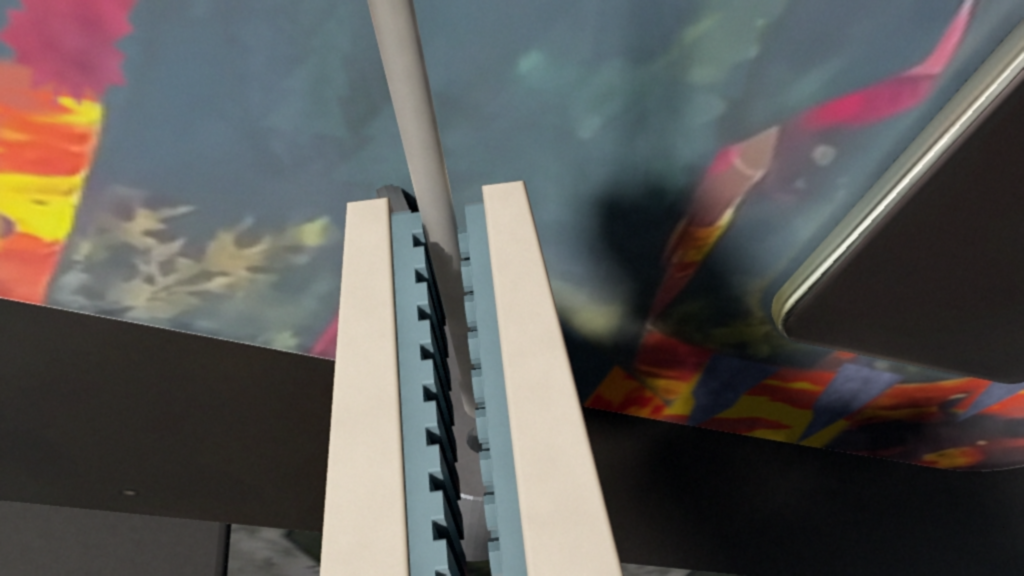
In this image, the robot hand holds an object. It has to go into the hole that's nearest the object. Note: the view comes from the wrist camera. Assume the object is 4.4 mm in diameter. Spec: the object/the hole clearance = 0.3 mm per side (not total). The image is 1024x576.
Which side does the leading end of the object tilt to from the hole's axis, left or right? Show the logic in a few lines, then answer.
Leading end at (480, 407)
50 mm back along its center line: (430, 182)
If it were straight, that would be at (523, 120)
The difference has a component of 79.5 px left
At about 10.28 px/mm, that's 79.5 / 10.28 = 7.7 mm
Its tail end leans asin(7.7 / 50) = 9° that way, so its leading end points right
Answer: Right

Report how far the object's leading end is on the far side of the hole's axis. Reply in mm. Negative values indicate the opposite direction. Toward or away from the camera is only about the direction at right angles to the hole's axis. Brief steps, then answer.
Leading end at (480, 407), hole at (482, 439)
Gap along the axis ≈ 12.9 mm
Pushed straight in, it lands at (473, 457)
Its miss has a component of 19.0 px to the near side
Scale that way ≈ 5.74 px/mm
Offset = 19.0 / 5.74 = 3.3 mm
Answer: -3.3

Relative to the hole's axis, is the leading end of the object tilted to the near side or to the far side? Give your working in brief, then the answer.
Leading end at (480, 407)
50 mm back along its center line: (430, 182)
If it were straight, that would be at (523, 120)
The difference has a component of 63.8 px to the near side
At about 6.7 px/mm, that's 63.8 / 6.7 = 9.5 mm
Its tail end leans asin(9.5 / 50) = 11° that way, so its leading end points to the far side
Answer: Far side
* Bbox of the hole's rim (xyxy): [466, 425, 499, 454]
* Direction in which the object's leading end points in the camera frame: [0.07, 0.53, 0.85]
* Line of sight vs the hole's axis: 33°
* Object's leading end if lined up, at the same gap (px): (490, 388)
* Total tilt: 14°
